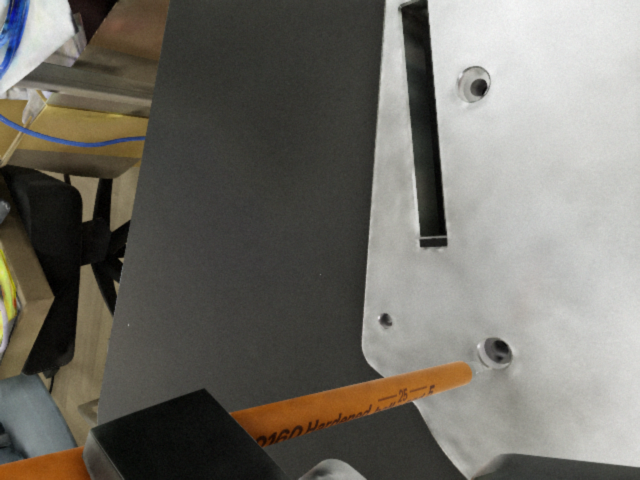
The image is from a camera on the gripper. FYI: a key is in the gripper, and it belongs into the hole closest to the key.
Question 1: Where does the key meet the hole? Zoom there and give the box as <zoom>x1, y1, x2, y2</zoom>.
<zoom>440, 330, 540, 430</zoom>
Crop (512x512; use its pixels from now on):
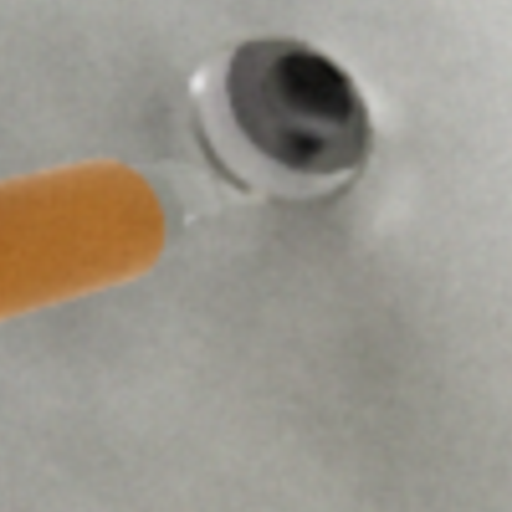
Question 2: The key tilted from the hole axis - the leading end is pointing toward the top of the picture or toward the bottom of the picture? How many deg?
down, 9 degrees
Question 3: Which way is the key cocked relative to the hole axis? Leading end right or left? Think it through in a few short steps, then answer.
Leading end at [191, 197]
10 mm back along its center line: [119, 217]
If it were straight, that would be at [137, 245]
The difference has a component of 20.8 px left
At about 15.86 px/mm, that's 20.8 / 15.86 = 1.3 mm
Its back end leans asin(1.3 / 10) = 7° that way, so its leading end points right
Final answer: right
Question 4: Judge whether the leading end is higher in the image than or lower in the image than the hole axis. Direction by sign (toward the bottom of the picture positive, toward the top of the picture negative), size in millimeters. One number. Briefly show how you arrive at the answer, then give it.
Leading end at [191, 197], hole at [278, 120]
Gap along the axis ≈ 19.1 mm
Pushed straight in, it lands at [279, 118]
Its miss has a component of 2.5 px toward the top of the picture
Scale that way ≈ 13.26 px/mm
Offset = 2.5 / 13.26 = 0.2 mm
Final answer: -0.2
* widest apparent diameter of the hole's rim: 178 px
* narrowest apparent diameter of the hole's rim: 147 px
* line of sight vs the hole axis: 25 degrees
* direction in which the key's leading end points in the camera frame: [0.69, 0.07, 0.72]
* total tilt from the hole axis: 11 degrees
